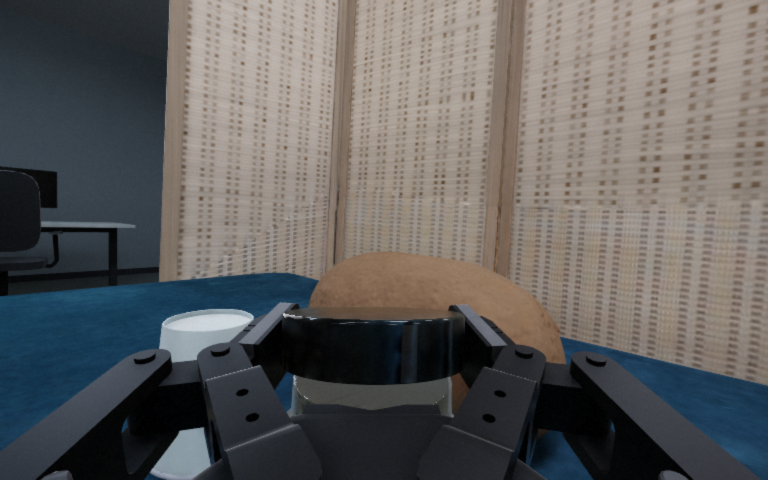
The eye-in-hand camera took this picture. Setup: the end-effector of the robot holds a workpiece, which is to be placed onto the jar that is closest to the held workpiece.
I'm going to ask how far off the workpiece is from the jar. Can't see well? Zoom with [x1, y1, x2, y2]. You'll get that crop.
[170, 150, 500, 480]
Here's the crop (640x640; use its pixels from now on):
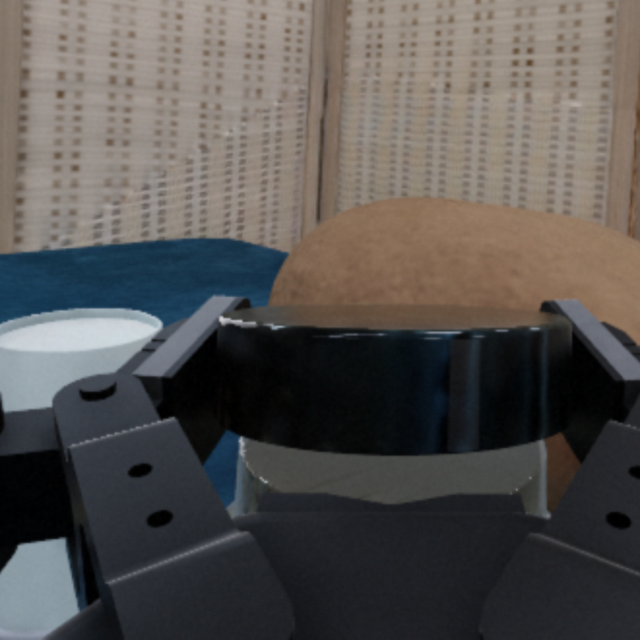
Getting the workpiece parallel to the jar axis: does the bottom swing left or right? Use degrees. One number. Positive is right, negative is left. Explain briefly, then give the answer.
Bottom at [394, 408]
10 mm back along its center line: [395, 353]
If it were straight, that would be at [396, 355]
The difference has a component of 1.3 px left
At about 5.38 px/mm, that's 1.3 / 5.38 = 0.2 mm
Its back end leans asin(0.2 / 10) = 1° that way, so its bottom points right
=> -1
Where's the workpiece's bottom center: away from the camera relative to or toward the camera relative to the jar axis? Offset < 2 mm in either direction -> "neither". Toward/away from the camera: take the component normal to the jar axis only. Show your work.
Bottom at [394, 408], jar at [394, 432]
Gap along the axis ≈ 6.0 mm
Pushed straight on, it lands at [393, 440]
Its miss has a component of 7.5 px toward the camera
Scale that way ≈ 2.26 px/mm
Offset = 7.5 / 2.26 = 3.3 mm
=> Toward
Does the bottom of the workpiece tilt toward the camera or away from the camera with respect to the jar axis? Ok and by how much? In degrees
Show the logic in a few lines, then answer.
If it were straight, the workpiece would be seen about 68° from end-on
It's seen about 79° from end-on
Its back end leans 79 - 68 = 11° away from the camera, so its bottom points toward the camera
=> Toward, 11 degrees
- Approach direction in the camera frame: [-0.04, 1.00, 0.05]
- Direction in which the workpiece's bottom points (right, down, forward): [-0.01, 0.99, -0.12]
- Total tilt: 10 degrees
